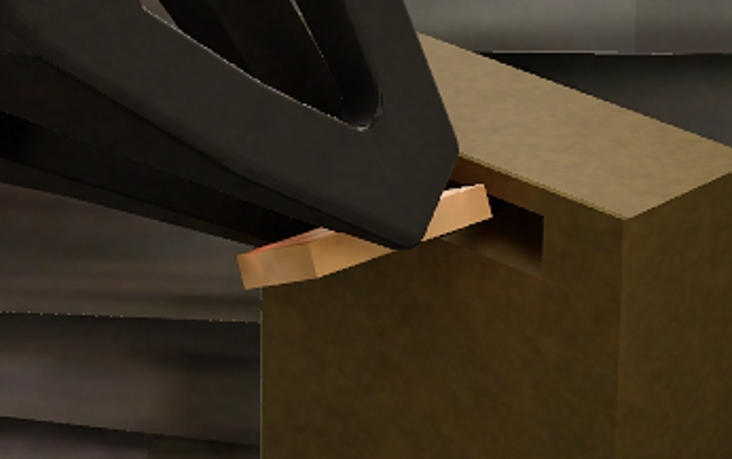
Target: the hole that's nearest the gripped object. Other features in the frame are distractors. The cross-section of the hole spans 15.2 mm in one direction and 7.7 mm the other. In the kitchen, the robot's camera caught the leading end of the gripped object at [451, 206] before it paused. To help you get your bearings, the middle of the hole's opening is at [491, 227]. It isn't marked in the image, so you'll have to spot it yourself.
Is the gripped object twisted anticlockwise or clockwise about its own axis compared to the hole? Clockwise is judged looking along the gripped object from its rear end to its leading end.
anticlockwise
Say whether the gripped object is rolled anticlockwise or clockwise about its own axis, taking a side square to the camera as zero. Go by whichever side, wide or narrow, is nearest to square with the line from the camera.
clockwise
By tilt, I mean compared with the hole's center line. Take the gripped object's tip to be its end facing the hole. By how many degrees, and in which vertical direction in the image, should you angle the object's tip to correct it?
3° up
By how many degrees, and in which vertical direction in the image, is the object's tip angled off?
3° down
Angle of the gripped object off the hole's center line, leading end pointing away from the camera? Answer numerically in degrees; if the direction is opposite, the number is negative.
+3
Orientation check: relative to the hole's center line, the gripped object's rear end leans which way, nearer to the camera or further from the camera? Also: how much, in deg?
nearer, 3°
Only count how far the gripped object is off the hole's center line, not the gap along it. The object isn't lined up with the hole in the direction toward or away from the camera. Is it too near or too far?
Too far
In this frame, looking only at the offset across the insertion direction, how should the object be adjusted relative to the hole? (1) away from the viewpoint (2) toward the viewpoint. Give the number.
2
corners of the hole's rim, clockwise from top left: [441, 175], [543, 215], [541, 279], [440, 238]
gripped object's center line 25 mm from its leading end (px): [297, 259]
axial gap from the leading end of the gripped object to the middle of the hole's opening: 3.0 mm
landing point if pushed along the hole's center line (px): [469, 198]
